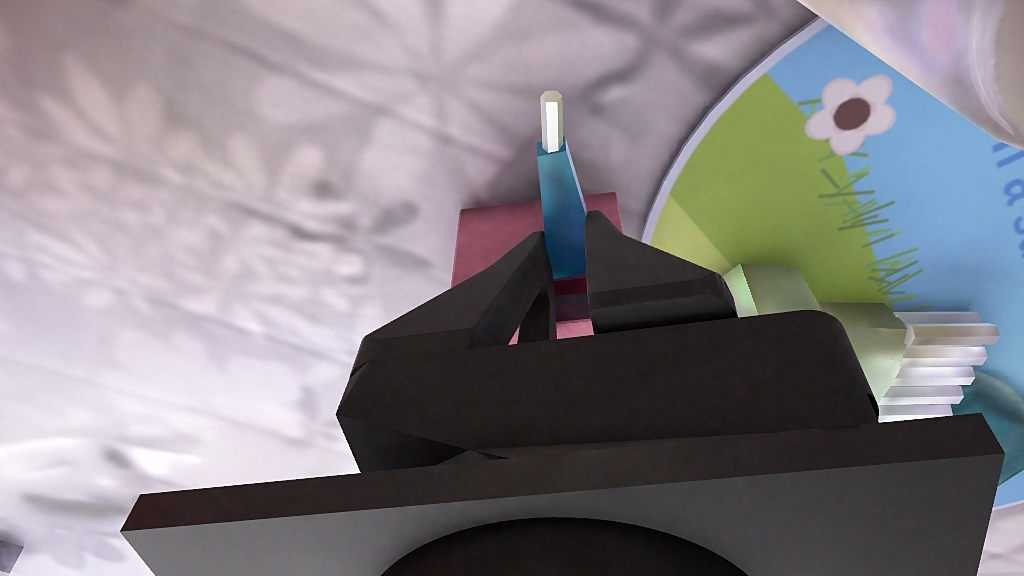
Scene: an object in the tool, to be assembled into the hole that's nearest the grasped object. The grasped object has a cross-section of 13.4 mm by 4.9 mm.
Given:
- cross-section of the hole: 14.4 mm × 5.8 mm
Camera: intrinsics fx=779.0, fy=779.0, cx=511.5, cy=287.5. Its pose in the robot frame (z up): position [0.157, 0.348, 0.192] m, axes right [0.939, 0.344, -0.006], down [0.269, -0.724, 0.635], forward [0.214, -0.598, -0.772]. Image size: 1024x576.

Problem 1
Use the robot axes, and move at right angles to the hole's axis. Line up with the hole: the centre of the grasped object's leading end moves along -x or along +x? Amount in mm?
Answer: 0.3 mm +x
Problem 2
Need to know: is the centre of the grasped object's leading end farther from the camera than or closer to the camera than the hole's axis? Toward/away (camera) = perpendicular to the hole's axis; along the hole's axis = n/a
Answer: farther
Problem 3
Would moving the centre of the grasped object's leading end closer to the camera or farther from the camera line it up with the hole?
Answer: closer
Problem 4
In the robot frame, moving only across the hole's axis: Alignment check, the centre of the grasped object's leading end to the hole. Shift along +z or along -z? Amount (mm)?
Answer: 3.8 mm +z
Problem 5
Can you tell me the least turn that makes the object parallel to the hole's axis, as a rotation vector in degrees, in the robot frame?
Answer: [-8, -4, -2]
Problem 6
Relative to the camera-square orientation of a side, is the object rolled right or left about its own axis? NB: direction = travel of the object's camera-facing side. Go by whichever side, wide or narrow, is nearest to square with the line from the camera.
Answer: left
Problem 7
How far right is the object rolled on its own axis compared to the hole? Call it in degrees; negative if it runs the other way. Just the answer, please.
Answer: -1
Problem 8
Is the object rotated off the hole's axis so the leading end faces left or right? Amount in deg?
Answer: 2 degrees right
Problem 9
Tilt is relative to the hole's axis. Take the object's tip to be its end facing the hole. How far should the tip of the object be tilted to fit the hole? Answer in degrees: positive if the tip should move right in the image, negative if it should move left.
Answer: -2°
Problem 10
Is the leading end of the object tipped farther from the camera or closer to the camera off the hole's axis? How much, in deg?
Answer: 9 degrees farther
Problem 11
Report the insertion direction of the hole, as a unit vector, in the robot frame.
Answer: [0.47, -0.88, 0.00]
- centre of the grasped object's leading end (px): (575, 269)
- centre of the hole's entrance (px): (578, 286)
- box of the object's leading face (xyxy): [548, 259, 602, 279]
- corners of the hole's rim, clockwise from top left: (549, 281), (606, 275), (608, 290), (549, 296)
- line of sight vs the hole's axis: 51 degrees
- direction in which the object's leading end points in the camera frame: [0.18, 0.65, 0.74]
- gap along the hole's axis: 2.3 mm
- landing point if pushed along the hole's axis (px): (575, 276)
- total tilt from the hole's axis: 10 degrees
